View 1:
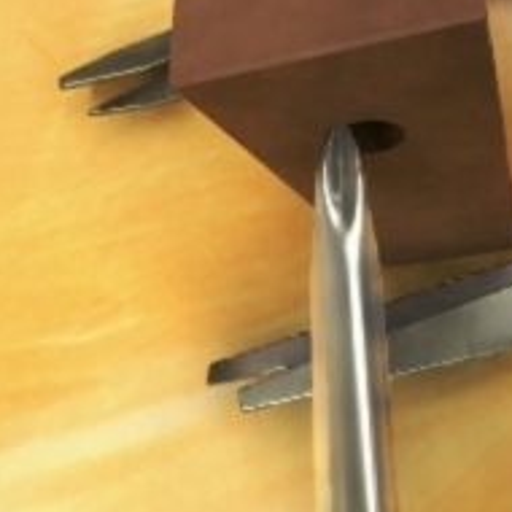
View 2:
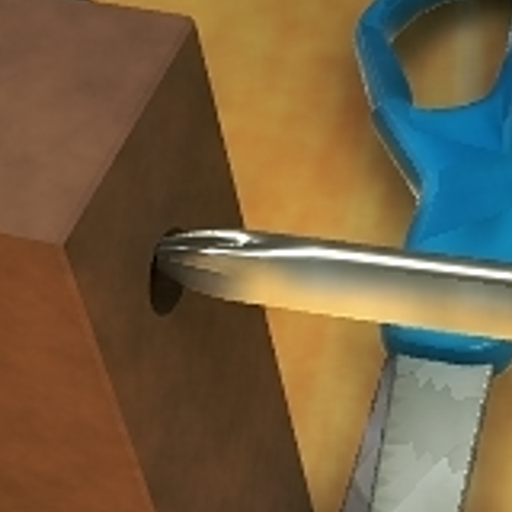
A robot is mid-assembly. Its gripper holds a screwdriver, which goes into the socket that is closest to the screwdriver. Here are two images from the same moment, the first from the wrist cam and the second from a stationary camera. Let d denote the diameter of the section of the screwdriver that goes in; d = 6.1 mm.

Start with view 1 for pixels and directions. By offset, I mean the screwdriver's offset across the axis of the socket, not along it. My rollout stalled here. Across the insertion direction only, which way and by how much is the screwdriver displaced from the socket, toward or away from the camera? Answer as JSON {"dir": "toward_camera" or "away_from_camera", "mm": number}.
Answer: {"dir": "toward_camera", "mm": 3.9}

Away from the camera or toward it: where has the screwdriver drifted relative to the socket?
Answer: Toward it

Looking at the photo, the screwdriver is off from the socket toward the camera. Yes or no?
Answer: Yes

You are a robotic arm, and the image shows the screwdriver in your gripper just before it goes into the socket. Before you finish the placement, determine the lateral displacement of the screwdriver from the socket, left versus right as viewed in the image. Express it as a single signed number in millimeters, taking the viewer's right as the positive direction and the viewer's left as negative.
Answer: -2.9 mm

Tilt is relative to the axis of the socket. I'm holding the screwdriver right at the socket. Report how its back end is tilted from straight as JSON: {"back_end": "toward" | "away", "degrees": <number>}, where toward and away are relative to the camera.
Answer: {"back_end": "toward", "degrees": 4}

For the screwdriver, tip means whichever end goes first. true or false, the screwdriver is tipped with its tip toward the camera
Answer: false
